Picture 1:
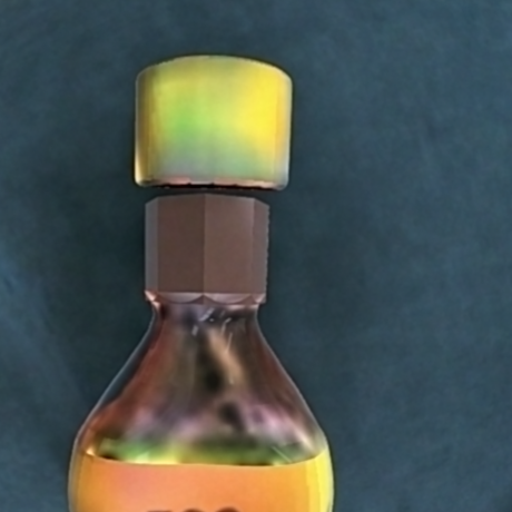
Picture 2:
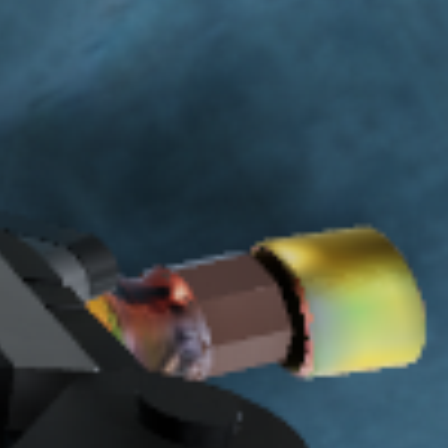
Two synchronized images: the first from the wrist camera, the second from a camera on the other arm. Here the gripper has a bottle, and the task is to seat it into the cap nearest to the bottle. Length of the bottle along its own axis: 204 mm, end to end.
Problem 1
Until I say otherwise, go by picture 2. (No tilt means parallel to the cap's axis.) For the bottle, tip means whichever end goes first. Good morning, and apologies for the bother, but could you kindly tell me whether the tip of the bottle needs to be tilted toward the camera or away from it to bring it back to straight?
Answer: Toward
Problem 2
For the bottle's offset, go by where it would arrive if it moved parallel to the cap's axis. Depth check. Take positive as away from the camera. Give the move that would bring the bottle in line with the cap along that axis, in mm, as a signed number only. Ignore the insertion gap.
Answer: -1.1
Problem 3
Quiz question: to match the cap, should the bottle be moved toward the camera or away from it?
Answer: Toward it
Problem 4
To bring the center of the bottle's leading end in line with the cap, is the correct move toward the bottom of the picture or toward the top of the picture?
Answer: down
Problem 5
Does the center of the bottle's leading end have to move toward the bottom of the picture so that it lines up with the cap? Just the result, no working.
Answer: yes
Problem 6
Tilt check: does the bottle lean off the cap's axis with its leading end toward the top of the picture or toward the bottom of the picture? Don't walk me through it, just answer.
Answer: up
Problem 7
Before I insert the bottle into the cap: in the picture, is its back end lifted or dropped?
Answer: Dropped
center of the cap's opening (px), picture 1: [211, 186]
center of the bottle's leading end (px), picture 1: [207, 203]
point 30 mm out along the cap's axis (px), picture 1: [208, 311]
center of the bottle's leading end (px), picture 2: [255, 305]
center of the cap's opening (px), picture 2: [276, 309]
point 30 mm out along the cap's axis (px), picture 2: [151, 327]
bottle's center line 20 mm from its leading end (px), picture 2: [179, 322]
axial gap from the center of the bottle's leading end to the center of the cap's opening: 4.0 mm
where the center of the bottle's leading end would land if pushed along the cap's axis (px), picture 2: [272, 303]
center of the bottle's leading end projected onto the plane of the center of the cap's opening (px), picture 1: [207, 186]
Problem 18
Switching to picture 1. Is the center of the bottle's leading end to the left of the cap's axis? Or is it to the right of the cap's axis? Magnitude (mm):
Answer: 0.9 mm left
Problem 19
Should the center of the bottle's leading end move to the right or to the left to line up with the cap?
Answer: right
